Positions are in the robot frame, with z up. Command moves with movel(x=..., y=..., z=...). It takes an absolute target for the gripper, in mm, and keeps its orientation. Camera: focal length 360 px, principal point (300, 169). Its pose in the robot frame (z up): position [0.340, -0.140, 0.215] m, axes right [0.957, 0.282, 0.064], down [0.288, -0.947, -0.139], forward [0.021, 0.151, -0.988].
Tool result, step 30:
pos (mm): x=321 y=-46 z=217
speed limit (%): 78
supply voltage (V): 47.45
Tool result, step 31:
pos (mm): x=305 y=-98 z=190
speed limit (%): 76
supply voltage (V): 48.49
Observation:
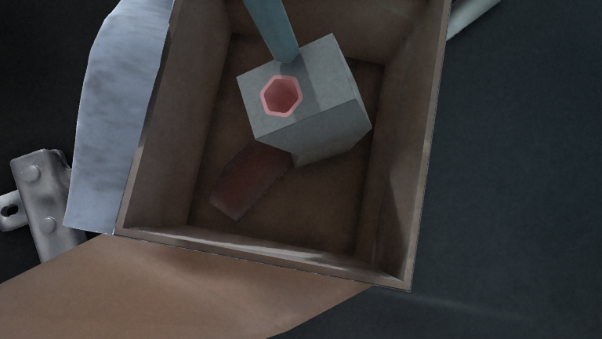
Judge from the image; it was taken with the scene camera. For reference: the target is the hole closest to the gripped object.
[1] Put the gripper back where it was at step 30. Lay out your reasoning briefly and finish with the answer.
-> Now at x=305 y=-98 z=190
Move by x=16 y=52 z=27
x: 305 + 16 = 321
y: -98 + 52 = -46
z: 190 + 27 = 217
So: movel(x=321, y=-46, z=217)

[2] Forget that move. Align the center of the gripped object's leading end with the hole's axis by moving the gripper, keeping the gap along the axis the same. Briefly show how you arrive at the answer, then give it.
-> Now at x=305 y=-98 z=190
Move by x=2 y=-13 z=-2
x: 305 + 2 = 307
y: -98 - 13 = -111
z: 190 - 2 = 188
So: movel(x=307, y=-111, z=188)

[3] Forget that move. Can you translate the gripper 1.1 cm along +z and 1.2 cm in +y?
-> movel(x=305, y=-86, z=201)
